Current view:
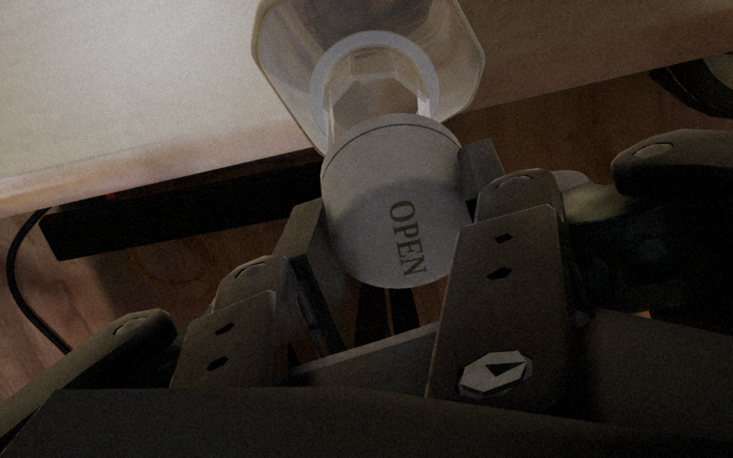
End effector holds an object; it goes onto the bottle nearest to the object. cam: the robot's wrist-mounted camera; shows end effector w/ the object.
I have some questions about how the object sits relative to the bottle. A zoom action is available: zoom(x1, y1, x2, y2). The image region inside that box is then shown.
zoom(230, 0, 510, 280)
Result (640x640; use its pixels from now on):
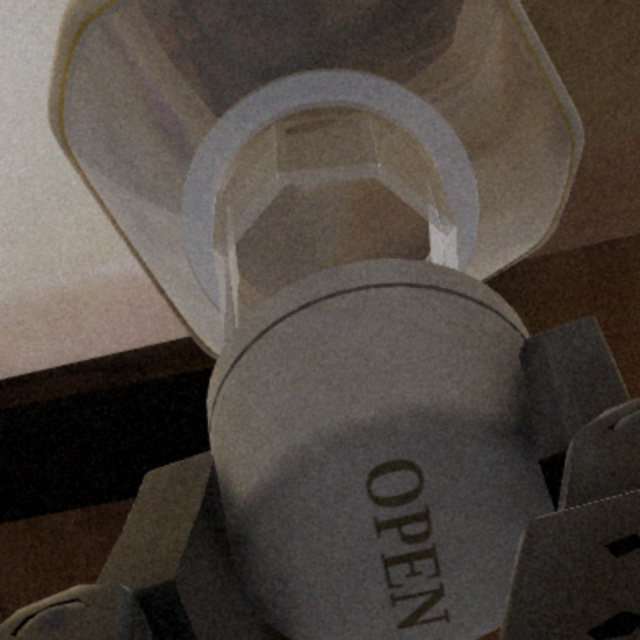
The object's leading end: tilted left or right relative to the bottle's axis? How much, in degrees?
3 deg left
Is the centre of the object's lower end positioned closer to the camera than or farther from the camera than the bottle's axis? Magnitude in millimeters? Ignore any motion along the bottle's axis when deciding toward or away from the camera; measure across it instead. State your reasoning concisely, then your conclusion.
Leading end at (372, 396), bottle at (337, 285)
Gap along the axis ≈ 15.5 mm
Pushed straight on, it lands at (362, 332)
Its miss has a component of 50.0 px farther from the camera
Scale that way ≈ 9.28 px/mm
Offset = 50.0 / 9.28 = 5.4 mm
Final answer: 5.4 mm farther
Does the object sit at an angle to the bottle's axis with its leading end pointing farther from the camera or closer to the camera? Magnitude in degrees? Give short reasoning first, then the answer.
Leading end at (372, 396)
20 mm back along its center line: (405, 541)
If it were straight, that would be at (387, 498)
The difference has a component of 48.5 px farther from the camera
At about 10.38 px/mm, that's 48.5 / 10.38 = 4.7 mm
Its back end leans asin(4.7 / 20) = 14° that way, so its leading end points closer to the camera
Final answer: 14 deg closer
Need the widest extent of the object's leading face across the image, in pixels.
333
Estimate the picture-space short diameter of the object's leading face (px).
258
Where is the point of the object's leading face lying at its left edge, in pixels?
(207, 425)
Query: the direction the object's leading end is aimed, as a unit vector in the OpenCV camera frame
[-0.11, -0.67, 0.74]
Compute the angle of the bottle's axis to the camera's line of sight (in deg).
21
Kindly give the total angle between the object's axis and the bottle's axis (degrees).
14
